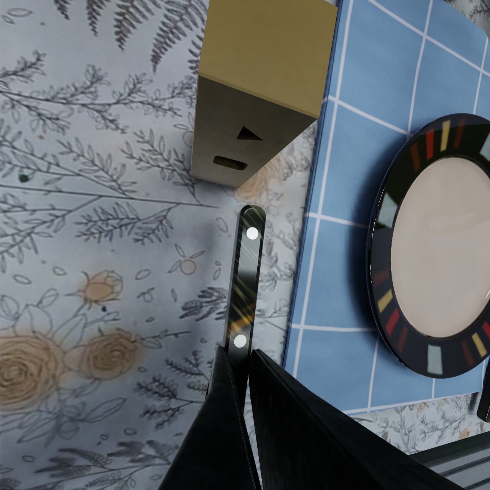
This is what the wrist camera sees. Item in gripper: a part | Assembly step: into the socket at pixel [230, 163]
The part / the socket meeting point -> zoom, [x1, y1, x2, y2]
[170, 110, 370, 310]
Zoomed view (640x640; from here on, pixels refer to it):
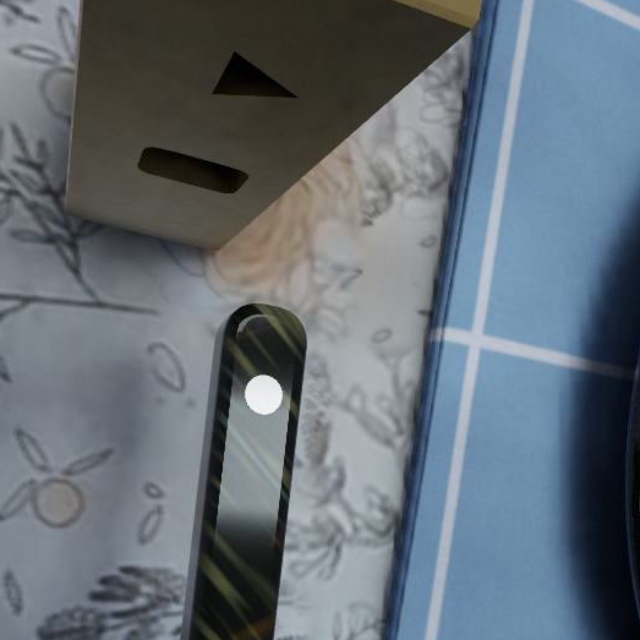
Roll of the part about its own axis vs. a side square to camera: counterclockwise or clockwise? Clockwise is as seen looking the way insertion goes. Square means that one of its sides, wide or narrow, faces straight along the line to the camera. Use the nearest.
Clockwise
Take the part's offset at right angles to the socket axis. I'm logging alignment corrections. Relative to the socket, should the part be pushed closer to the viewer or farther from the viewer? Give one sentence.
It should be pushed closer to the viewer.
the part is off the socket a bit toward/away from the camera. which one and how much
away, 2.0 mm
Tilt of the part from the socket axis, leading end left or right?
Left
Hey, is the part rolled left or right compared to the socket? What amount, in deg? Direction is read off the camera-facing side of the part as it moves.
Right, 1°
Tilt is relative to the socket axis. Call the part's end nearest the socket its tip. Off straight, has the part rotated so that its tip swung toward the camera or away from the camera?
Away from the camera
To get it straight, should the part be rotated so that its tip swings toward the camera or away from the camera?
Toward the camera
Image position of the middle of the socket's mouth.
(192, 171)
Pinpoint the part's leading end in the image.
(264, 308)
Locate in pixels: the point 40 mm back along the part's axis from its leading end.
(232, 588)
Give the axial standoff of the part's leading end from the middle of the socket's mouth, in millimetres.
16.8 mm
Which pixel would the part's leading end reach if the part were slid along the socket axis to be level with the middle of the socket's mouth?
(283, 194)
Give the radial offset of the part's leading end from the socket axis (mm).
13.5 mm
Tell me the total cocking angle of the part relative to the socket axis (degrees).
6°
